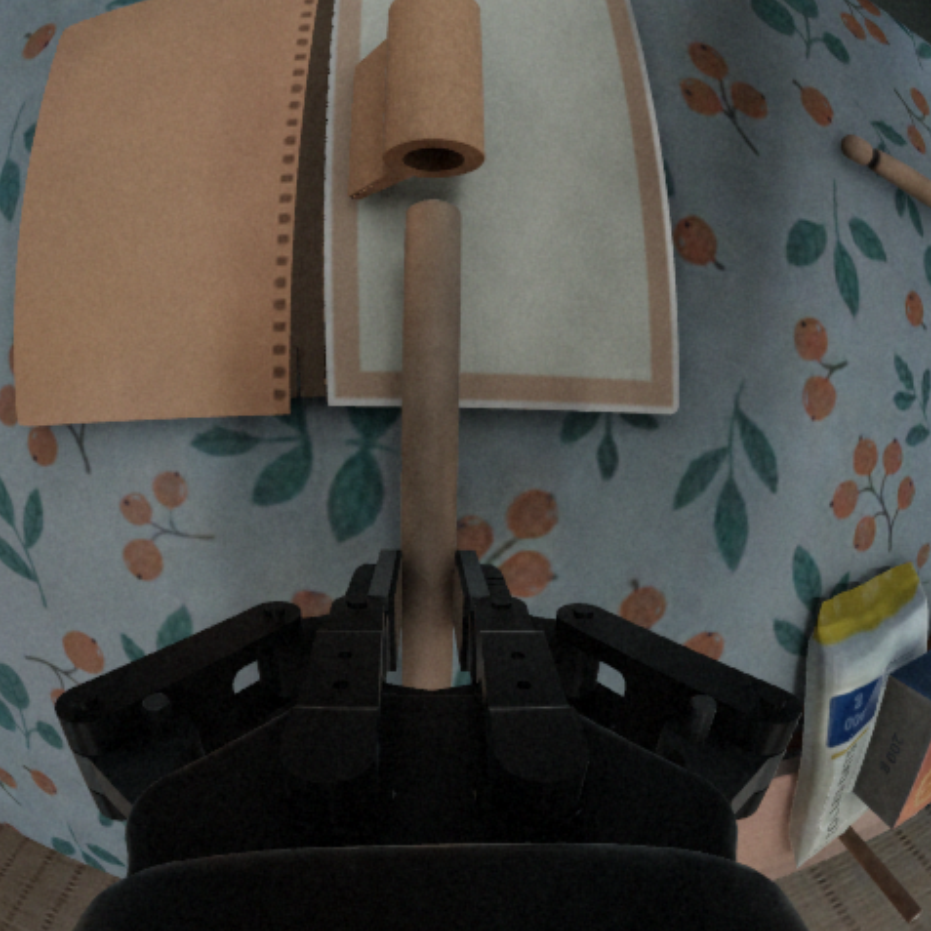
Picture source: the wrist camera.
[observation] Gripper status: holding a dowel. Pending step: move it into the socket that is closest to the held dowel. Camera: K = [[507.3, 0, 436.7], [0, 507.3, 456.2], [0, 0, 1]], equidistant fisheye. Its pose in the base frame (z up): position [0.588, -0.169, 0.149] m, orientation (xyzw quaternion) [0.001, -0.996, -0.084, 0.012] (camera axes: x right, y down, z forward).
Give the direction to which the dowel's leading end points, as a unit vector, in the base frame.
[-0.01, -1.00, -0.03]
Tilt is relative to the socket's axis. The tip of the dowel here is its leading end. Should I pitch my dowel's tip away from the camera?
No.
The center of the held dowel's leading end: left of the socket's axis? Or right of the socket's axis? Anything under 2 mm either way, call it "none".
none
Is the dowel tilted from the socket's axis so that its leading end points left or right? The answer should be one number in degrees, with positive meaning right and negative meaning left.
0.8
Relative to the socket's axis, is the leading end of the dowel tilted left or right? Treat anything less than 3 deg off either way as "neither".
neither
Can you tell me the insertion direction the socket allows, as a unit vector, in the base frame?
[0.00, -1.00, 0.00]
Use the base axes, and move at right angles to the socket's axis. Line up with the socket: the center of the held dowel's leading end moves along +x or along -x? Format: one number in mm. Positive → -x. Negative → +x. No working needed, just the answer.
-0.1
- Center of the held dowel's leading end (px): (433, 203)
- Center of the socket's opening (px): (433, 160)
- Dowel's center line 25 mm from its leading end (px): (432, 282)
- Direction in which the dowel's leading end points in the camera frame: [0.02, -0.99, -0.14]
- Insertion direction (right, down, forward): [0.00, -0.99, -0.17]
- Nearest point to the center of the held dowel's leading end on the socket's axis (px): (433, 205)
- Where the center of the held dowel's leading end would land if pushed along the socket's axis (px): (434, 157)
